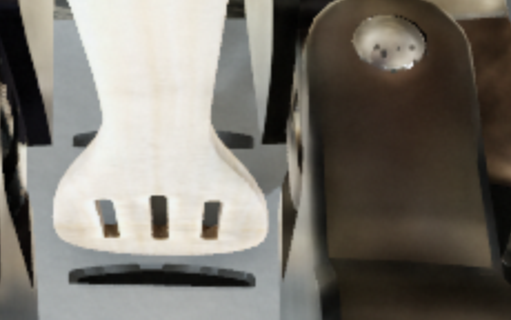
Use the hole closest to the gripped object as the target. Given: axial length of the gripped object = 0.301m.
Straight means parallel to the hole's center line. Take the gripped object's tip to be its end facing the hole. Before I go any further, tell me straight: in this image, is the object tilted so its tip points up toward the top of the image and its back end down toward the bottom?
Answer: No

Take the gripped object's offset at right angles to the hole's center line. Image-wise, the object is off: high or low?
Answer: High

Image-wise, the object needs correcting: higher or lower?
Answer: Lower

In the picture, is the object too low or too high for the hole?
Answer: It's too high in the picture.
